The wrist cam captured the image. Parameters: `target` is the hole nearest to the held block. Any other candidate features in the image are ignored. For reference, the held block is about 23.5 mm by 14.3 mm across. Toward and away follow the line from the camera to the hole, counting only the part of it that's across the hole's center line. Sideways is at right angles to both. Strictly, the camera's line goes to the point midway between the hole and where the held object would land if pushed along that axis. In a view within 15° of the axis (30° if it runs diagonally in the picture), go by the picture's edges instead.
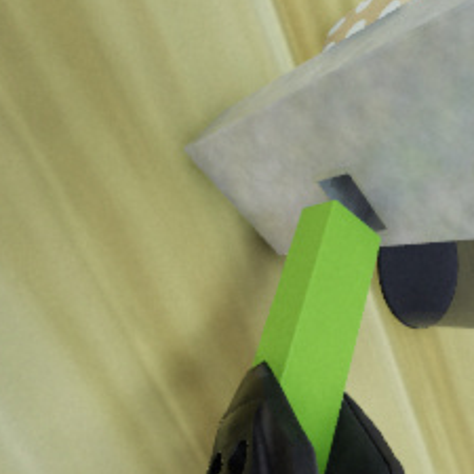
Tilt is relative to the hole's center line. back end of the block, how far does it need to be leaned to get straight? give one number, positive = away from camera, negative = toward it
-5°
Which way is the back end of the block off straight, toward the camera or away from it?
Away from the camera, by 5°.
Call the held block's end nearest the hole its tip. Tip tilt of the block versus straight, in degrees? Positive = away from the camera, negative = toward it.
-5°
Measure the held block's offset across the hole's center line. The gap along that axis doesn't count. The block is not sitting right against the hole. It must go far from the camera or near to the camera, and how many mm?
Far from the camera, by 4.5 mm.
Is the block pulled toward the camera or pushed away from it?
pulled
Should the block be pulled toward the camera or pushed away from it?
pushed
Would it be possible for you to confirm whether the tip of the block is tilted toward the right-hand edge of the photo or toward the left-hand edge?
It is tilted toward the left-hand edge.
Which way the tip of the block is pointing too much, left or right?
It points too much to the left.
